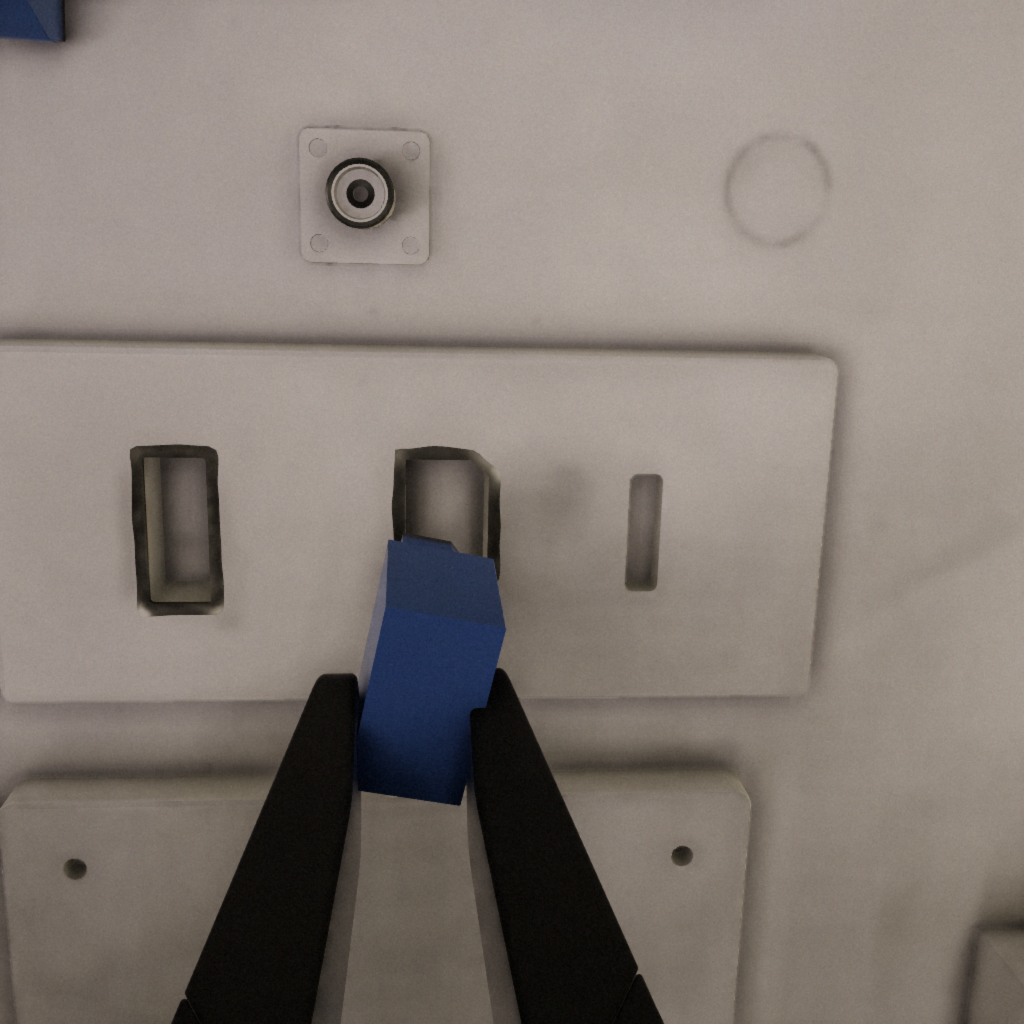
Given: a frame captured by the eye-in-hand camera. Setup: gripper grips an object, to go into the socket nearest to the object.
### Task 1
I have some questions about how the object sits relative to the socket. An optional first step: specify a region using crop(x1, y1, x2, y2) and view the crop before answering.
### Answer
crop(210, 410, 560, 760)
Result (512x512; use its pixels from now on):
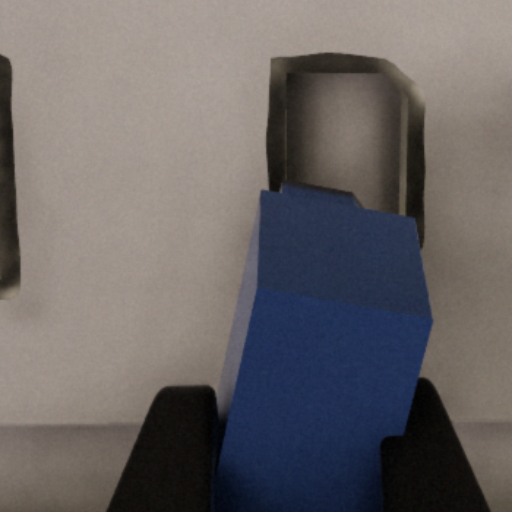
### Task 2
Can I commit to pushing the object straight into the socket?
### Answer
Not yet. Swing the object's rear end 6.8 deg to the near side, pivoting on its leading end. Turn it 11.3 deg counterclockwise, as seen from its rear end. Move the object 3.9 mm right and 3.3 mm to the near side. Then guide it straight in.
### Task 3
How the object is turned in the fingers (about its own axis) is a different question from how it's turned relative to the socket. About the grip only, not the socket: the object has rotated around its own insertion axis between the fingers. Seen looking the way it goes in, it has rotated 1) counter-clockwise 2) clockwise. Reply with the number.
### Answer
2
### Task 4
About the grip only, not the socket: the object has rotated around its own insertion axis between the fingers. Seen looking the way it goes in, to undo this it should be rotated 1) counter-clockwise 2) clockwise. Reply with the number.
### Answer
1
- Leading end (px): (309, 278)
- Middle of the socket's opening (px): (346, 174)
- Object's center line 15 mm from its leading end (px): (311, 363)
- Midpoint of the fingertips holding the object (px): (287, 408)
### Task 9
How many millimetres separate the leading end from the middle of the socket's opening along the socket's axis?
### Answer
Hard to tell when looking along the axis: about 17 to 34 mm. A look from the side would help.
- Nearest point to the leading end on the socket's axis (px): (353, 238)
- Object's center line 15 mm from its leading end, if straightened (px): (310, 341)
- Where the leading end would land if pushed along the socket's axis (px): (308, 209)
